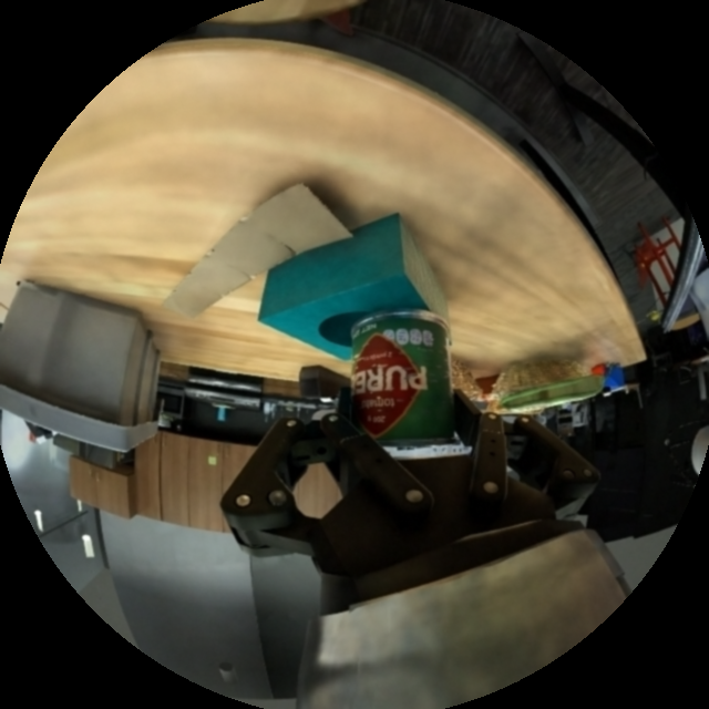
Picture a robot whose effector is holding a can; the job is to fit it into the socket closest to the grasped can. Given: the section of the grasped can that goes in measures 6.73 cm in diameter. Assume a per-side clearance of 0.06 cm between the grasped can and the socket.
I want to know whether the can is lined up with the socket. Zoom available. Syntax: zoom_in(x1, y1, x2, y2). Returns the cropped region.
zoom_in(240, 240, 530, 530)
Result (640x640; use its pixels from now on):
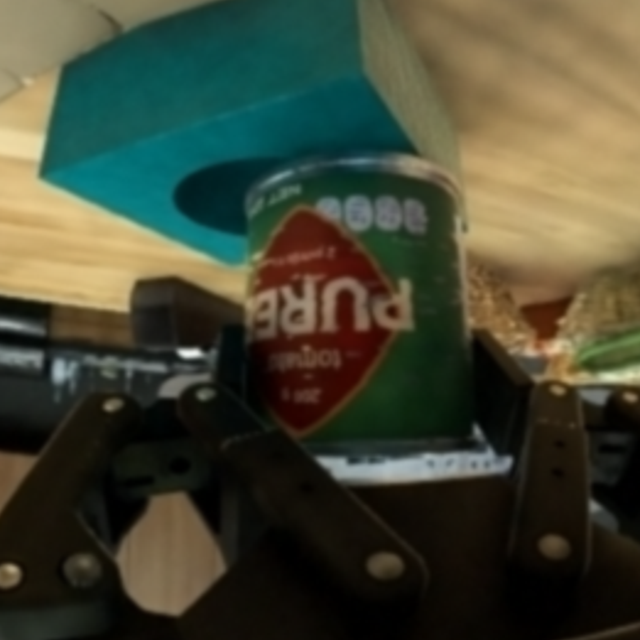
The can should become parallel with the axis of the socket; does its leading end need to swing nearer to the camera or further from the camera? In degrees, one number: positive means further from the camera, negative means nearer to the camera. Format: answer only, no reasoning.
-1
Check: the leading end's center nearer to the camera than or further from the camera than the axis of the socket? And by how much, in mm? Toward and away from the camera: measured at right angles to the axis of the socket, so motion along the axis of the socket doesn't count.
nearer, 7.6 mm
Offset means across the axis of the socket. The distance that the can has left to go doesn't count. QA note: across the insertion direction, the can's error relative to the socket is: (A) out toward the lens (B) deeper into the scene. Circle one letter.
A
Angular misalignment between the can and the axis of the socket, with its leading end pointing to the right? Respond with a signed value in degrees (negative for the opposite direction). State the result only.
-1
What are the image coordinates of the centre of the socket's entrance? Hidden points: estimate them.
(277, 205)
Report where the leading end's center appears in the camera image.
(353, 201)
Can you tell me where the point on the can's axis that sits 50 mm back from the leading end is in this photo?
(357, 363)
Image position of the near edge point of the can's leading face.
(360, 149)
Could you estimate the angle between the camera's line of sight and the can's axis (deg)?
66°
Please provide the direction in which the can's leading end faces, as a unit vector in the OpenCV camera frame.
[0.03, -0.95, 0.32]
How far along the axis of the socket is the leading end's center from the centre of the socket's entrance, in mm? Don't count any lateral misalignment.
2.1 mm
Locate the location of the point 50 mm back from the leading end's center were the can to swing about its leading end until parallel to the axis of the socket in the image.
(355, 363)
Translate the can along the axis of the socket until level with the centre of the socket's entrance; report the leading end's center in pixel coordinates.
(352, 195)
